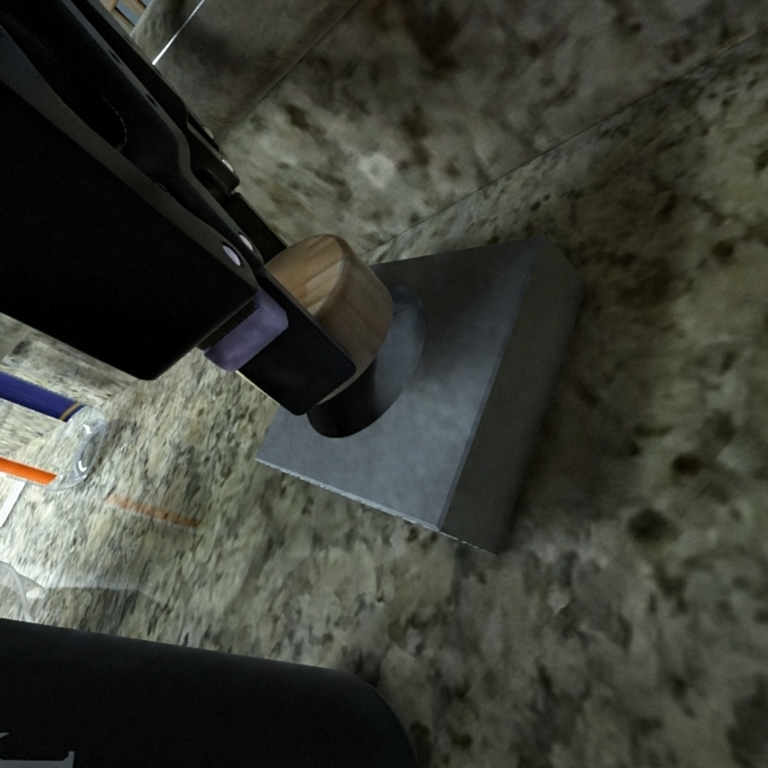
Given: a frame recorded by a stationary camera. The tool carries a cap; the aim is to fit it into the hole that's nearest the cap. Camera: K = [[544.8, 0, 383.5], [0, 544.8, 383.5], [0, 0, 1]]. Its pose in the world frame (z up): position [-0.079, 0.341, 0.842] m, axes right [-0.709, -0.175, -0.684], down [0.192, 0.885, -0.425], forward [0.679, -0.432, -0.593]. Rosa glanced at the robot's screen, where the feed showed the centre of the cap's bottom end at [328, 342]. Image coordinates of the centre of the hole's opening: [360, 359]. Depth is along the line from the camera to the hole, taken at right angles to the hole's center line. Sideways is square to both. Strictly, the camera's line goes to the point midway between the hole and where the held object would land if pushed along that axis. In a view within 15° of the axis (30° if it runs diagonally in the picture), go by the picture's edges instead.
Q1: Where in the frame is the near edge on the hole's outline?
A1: [405, 387]
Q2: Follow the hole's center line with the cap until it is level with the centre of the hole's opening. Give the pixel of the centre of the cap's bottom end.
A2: [351, 356]
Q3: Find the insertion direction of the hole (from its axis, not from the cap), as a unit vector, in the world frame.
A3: [0.00, 0.00, -1.00]
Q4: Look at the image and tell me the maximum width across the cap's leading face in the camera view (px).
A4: 158 px
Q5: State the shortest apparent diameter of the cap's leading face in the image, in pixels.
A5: 83 px
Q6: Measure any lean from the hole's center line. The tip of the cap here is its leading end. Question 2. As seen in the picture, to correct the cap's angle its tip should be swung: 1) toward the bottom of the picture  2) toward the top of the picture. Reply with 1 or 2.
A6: 2
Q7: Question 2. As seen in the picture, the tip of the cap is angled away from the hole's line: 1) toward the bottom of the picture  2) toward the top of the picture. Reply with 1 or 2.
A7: 1
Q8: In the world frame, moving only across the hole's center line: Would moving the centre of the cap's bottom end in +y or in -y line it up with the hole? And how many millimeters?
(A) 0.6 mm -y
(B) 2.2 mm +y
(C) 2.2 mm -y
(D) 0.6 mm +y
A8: B
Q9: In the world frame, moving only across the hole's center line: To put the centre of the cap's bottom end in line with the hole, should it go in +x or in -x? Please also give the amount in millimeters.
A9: -x, 4.9 mm
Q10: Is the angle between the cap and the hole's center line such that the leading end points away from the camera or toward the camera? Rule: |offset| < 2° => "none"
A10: away
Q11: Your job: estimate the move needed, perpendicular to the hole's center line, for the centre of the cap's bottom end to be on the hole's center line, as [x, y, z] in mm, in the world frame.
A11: [-4.9, 2.2, 0.0]
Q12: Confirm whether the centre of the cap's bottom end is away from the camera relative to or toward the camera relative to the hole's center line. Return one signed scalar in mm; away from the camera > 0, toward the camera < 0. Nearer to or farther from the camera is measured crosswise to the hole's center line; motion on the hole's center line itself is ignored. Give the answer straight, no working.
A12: 5.3
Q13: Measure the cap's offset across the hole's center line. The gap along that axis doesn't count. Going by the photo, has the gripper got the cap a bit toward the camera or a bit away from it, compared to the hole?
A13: A bit away from the camera, 5.3 mm.
